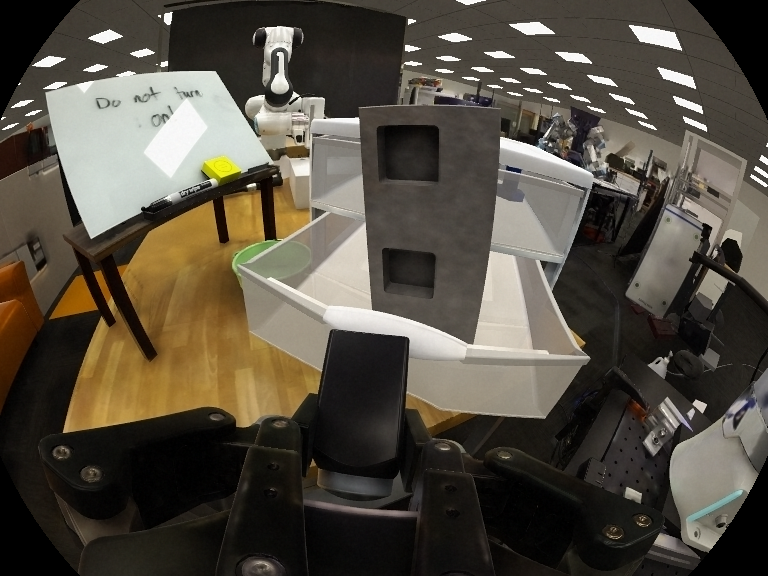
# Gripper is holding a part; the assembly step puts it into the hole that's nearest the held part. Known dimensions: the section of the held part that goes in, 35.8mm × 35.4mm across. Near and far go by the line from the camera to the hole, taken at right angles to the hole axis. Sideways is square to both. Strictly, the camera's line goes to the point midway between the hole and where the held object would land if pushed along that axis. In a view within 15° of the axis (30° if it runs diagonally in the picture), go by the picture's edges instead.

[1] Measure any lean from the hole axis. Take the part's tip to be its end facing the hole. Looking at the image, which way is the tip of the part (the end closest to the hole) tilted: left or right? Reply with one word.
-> left
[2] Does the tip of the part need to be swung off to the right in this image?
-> Yes.
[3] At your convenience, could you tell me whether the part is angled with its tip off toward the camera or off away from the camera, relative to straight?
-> Toward
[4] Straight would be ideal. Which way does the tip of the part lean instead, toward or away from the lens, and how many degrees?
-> Toward the lens, 17°
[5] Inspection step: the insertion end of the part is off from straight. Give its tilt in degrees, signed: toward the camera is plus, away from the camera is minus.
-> 17°
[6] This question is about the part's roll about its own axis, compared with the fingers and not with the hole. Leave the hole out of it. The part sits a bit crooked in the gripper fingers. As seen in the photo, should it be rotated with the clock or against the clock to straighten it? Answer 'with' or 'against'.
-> with
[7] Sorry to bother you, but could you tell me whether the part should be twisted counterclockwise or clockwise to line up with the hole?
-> Counterclockwise
